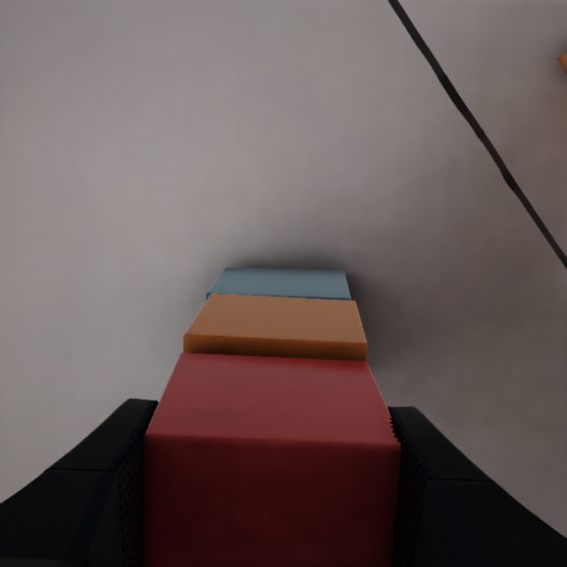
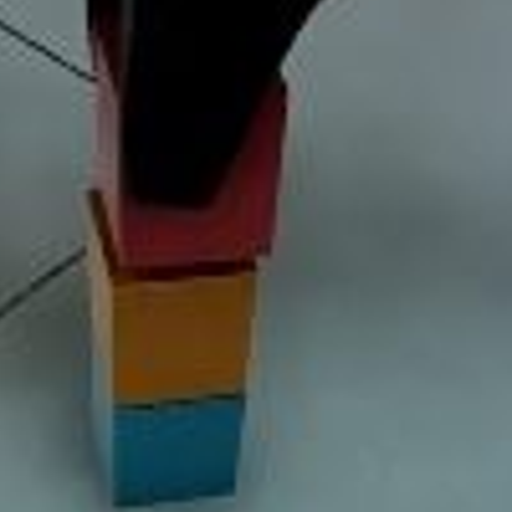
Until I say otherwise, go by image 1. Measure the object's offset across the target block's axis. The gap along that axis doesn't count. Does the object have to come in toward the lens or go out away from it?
in

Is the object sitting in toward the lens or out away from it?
out

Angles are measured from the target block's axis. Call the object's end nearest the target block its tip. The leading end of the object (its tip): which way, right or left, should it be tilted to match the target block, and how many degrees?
Right, 4°
